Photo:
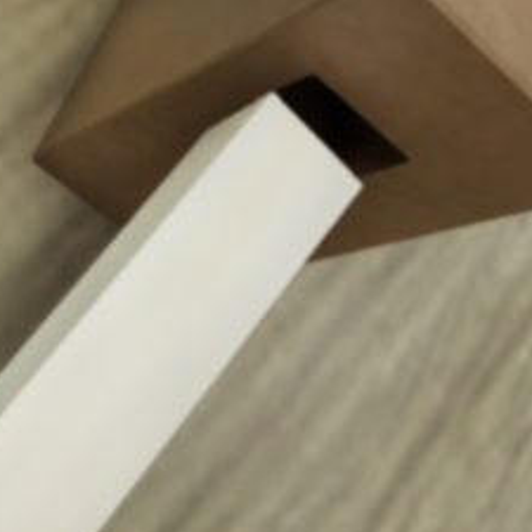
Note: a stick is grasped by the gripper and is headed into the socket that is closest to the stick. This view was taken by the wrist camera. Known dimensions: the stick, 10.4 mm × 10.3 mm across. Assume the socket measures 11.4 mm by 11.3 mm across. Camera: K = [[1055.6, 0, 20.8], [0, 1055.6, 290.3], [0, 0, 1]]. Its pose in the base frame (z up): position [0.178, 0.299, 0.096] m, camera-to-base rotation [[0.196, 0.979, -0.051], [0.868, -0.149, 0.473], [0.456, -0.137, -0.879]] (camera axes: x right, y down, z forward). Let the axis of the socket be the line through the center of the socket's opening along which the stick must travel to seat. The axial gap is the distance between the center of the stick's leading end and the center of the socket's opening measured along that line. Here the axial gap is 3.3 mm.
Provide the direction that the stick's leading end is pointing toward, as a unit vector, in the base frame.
[-0.59, 0.80, 0.11]

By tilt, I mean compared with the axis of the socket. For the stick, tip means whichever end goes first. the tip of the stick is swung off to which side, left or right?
right

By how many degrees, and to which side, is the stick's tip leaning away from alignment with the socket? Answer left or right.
12 degrees, right

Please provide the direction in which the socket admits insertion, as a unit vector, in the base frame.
[-0.74, 0.67, 0.00]

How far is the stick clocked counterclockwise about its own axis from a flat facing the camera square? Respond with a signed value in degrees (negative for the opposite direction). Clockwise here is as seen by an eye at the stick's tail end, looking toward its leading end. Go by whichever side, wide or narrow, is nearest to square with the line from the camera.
-15

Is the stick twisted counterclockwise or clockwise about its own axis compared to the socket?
Counterclockwise

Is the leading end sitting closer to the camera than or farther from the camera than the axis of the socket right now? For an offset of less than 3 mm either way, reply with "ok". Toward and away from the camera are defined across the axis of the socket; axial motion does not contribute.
ok

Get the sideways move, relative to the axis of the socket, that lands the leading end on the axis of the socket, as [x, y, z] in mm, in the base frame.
[1.2, 1.3, 0.1]
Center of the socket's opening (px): (312, 137)
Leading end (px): (282, 155)
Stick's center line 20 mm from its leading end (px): (135, 337)
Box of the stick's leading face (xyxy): [207, 89, 365, 213]
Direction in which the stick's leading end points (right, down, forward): [0.62, -0.72, 0.31]
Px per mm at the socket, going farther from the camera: 7.2
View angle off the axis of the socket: 55°
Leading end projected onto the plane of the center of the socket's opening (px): (296, 124)
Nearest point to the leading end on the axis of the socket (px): (298, 168)
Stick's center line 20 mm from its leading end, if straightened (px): (186, 367)
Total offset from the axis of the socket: 1.8 mm
